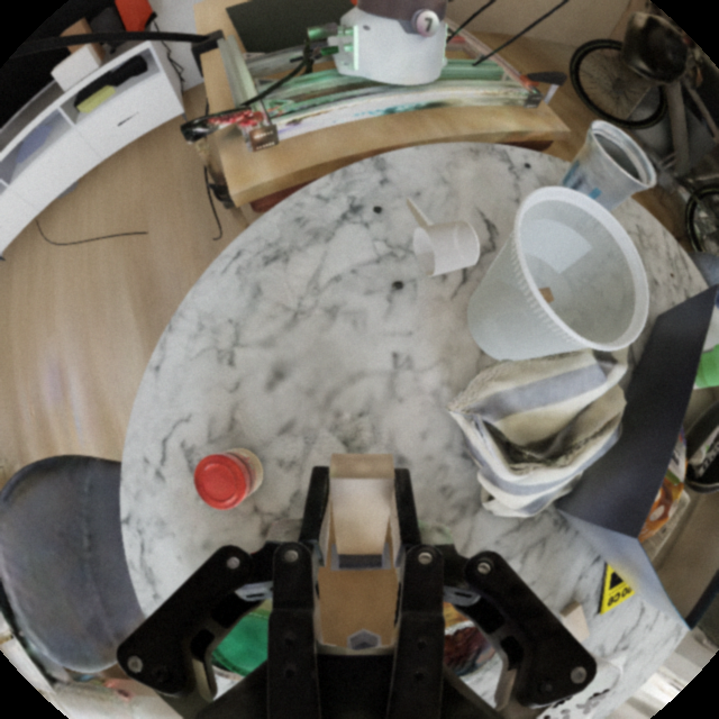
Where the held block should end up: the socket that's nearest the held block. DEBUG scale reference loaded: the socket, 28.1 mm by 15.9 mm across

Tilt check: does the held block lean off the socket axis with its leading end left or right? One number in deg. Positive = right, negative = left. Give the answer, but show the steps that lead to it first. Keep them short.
Leading end at [360, 544]
50 mm back along its center line: [361, 499]
If it were straight, that would be at [358, 488]
The difference has a component of 2.1 px right
At about 2.16 px/mm, that's 2.1 / 2.16 = 1.0 mm
Its tail end leans asin(1.0 / 50) = 1° that way, so its leading end points left
So: -1
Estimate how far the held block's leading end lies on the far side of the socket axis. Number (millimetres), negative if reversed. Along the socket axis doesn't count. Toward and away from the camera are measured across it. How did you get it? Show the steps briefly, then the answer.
Leading end at [360, 544], socket at [360, 556]
Gap along the axis ≈ 10.0 mm
Pushed straight in, it lands at [360, 553]
Its miss has a component of 3.7 px farther from the camera
Scale that way ≈ 1.36 px/mm
Offset = 3.7 / 1.36 = 2.7 mm
So: 2.7
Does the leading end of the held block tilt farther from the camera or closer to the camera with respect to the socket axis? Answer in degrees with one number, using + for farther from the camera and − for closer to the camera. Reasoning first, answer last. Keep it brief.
If it were straight, the held block would be seen about 32° from end-on
It's seen about 25° from end-on
Its tail end leans 32 - 25 = 7° closer to the camera, so its leading end points farther from the camera
So: 7
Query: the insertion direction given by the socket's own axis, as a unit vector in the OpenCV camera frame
[0.01, 0.91, 0.41]
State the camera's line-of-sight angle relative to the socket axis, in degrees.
30
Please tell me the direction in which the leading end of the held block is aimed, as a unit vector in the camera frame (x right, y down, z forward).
[-0.01, 0.85, 0.53]
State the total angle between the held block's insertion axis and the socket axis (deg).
8
